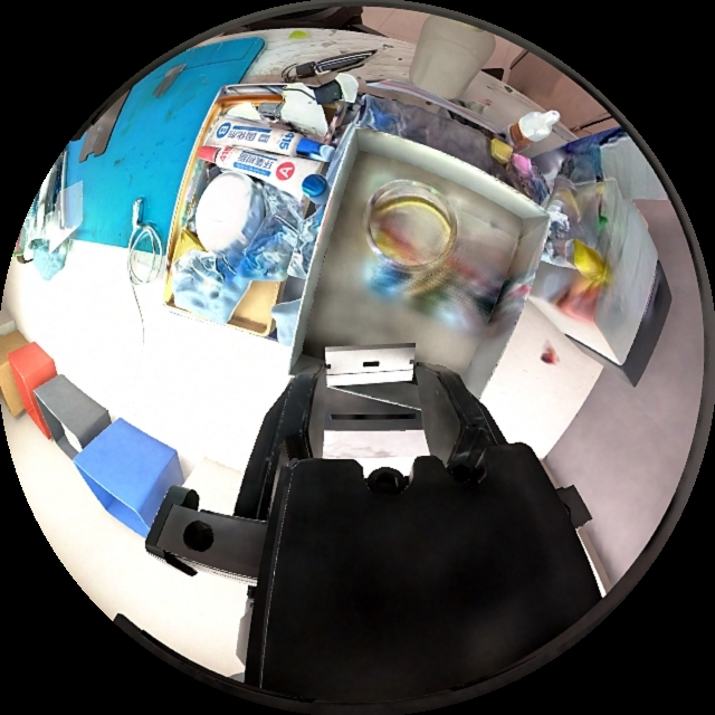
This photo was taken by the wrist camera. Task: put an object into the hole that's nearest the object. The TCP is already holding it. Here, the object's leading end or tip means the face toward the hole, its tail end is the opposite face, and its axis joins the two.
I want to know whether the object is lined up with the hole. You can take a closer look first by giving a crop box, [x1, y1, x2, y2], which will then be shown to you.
[280, 280, 470, 470]
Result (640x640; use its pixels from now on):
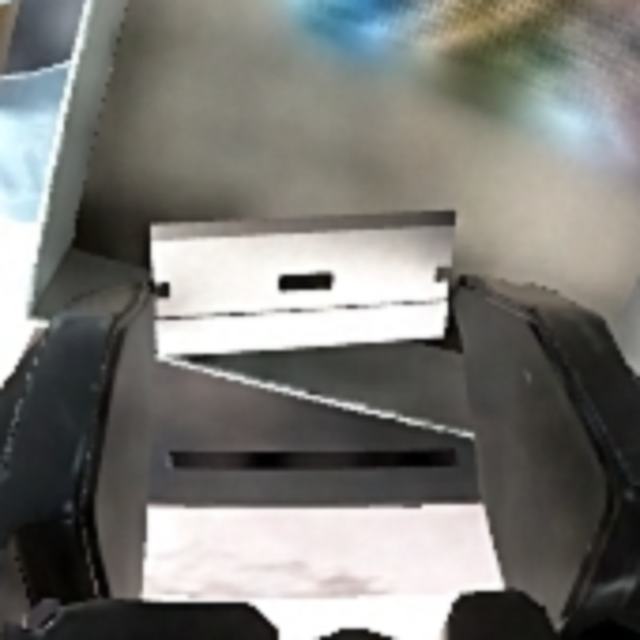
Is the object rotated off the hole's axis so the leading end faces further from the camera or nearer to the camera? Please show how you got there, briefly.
Leading end at x=303, y=346
10 mm back along its center line: x=305, y=282
If it were straight, that would be at x=305, y=279
The difference has a component of 3.1 px nearer to the camera
At about 3.31 px/mm, that's 3.1 / 3.31 = 0.9 mm
Its tail end leans asin(0.9 / 10) = 5° that way, so its leading end points further from the camera
Final answer: Further
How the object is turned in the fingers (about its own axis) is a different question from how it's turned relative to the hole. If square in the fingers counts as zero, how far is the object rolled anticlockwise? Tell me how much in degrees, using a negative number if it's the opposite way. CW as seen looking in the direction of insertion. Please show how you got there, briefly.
Across its leading end, its midline runs from x=158, y=355 to x=441, y=335
Square in the fingers, that would run from x=158, y=347 to x=445, y=344
So it's rolled about 6° anticlockwise
Final answer: 6
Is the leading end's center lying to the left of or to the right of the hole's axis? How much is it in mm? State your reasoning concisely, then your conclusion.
Leading end at x=303, y=346, hole at x=315, y=460
Gap along the axis ≈ 17.8 mm
Pushed straight in, it lands at x=300, y=452
Its miss has a component of 15.2 px to the left
Scale that way ≈ 6.93 px/mm
Offset = 15.2 / 6.93 = 2.2 mm
Final answer: 2.2 mm left
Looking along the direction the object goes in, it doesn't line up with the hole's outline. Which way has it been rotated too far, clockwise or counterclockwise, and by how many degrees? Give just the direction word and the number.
counterclockwise 7
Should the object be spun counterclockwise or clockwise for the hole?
Clockwise
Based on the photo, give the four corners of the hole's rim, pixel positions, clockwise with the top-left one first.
x=169, y=450, x=455, y=449, x=461, y=466, x=167, y=468
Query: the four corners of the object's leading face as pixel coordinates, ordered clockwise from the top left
x=158, y=353, x=440, y=333, x=443, y=338, x=158, y=358
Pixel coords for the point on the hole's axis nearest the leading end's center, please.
x=319, y=353
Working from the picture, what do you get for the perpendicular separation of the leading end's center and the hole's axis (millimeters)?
2.8
